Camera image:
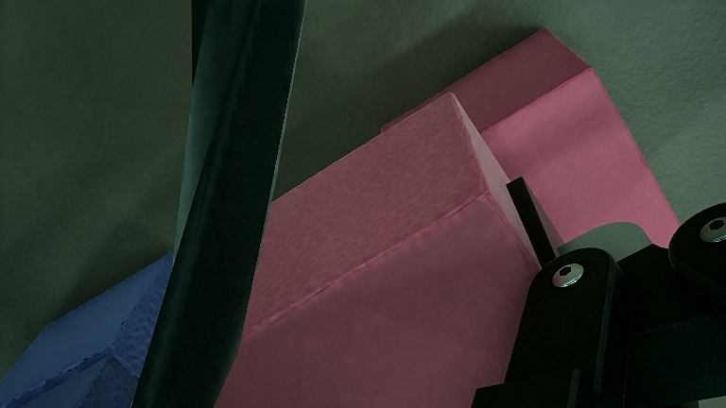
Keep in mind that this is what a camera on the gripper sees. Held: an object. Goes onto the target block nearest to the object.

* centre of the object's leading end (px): [407, 258]
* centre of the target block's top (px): [540, 228]
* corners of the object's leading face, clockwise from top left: [231, 226], [450, 87], [582, 290], [372, 398]
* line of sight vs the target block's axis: 28°
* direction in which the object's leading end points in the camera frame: [0.06, -0.40, 0.92]
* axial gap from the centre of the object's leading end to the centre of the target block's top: 0.0159 m
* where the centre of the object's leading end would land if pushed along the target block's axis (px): [406, 228]
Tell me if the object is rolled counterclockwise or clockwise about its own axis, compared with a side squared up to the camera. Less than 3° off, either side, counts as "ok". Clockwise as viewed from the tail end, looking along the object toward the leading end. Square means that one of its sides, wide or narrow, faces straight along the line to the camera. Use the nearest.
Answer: counterclockwise
